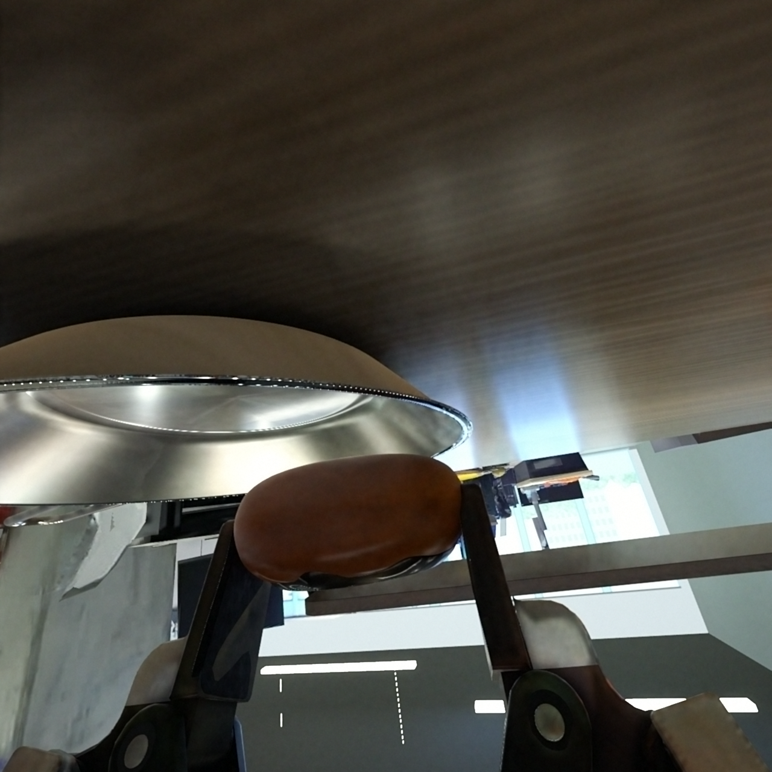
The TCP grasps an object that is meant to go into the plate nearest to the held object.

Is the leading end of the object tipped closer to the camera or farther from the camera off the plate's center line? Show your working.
If it were straight, the object would be seen about 83° from end-on
It's seen about 81° from end-on
Its back end leans 83 - 81 = 2° closer to the camera, so its leading end points farther from the camera
Answer: farther
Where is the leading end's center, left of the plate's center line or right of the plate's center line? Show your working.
Leading end at (351, 473), plate at (230, 471)
Gap along the axis ≈ 4.3 mm
Pushed straight in, it lands at (350, 458)
Its miss has a component of 120.5 px right
Scale that way ≈ 3.52 px/mm
Offset = 120.5 / 3.52 = 34.2 mm
Answer: right
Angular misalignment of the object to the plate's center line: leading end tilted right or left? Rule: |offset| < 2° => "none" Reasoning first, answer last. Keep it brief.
Leading end at (351, 473)
20 mm back along its center line: (359, 545)
If it were straight, that would be at (358, 545)
The difference has a component of 0.0 px right
At about 3.56 px/mm, that's 0.0 / 3.56 = 0.0 mm
Its back end leans asin(0.0 / 20) = 0° that way
Answer: none
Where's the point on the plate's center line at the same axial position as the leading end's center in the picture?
(230, 487)
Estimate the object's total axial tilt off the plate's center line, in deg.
2°
